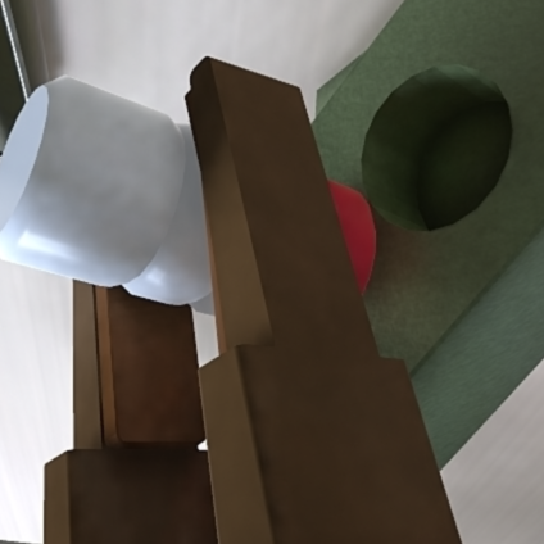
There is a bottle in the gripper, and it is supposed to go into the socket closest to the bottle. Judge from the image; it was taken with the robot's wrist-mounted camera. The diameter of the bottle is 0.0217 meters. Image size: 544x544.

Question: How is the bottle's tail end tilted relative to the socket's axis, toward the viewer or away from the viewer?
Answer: away
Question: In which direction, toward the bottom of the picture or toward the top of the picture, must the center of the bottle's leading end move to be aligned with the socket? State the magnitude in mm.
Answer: up, 20 mm
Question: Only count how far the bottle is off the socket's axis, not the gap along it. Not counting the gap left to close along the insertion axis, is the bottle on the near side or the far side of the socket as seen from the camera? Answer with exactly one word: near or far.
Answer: far
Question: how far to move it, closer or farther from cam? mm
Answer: closer, 4 mm
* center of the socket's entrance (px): (431, 146)
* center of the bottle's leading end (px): (330, 262)
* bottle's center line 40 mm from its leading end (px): (50, 171)
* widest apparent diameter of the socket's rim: 175 px
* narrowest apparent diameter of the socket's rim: 139 px
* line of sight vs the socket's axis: 37.8 deg
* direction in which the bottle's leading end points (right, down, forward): [0.83, 0.31, 0.46]
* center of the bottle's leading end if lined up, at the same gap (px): (415, 137)
